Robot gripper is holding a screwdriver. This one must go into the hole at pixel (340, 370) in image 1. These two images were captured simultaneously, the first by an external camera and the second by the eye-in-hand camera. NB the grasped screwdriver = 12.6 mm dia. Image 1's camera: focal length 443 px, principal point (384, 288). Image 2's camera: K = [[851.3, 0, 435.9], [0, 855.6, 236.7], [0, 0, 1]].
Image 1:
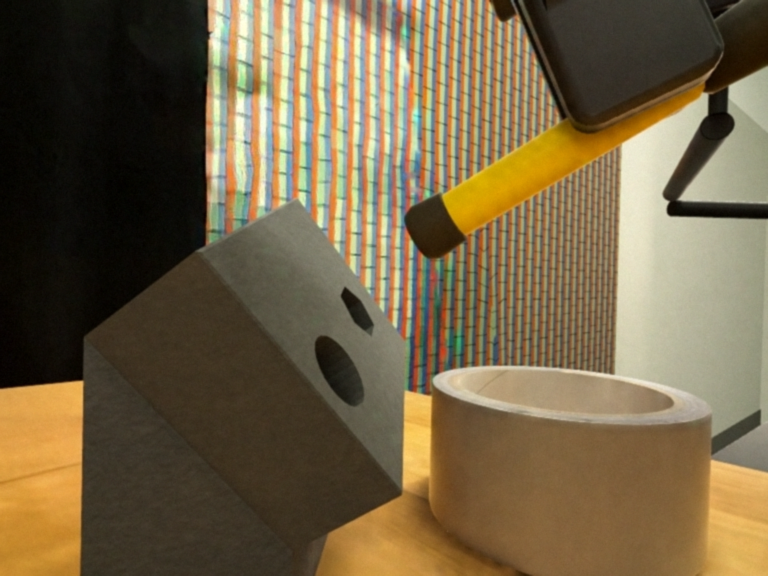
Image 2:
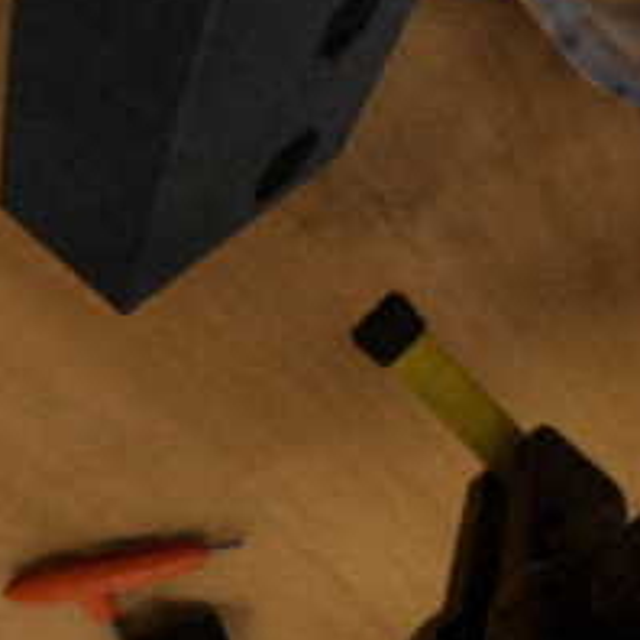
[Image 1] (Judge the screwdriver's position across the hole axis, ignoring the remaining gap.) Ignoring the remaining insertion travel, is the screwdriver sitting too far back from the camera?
No.

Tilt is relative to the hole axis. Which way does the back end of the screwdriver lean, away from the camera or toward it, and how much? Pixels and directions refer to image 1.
Toward the camera, 9 degrees.

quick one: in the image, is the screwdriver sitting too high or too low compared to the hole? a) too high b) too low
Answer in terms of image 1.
a

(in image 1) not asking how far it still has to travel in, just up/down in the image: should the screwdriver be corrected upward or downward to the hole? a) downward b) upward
a

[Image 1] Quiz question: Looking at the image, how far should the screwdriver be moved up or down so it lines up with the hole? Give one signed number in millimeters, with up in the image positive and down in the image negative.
-15.5 mm

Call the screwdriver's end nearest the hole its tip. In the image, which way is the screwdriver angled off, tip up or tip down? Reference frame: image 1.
Tip up
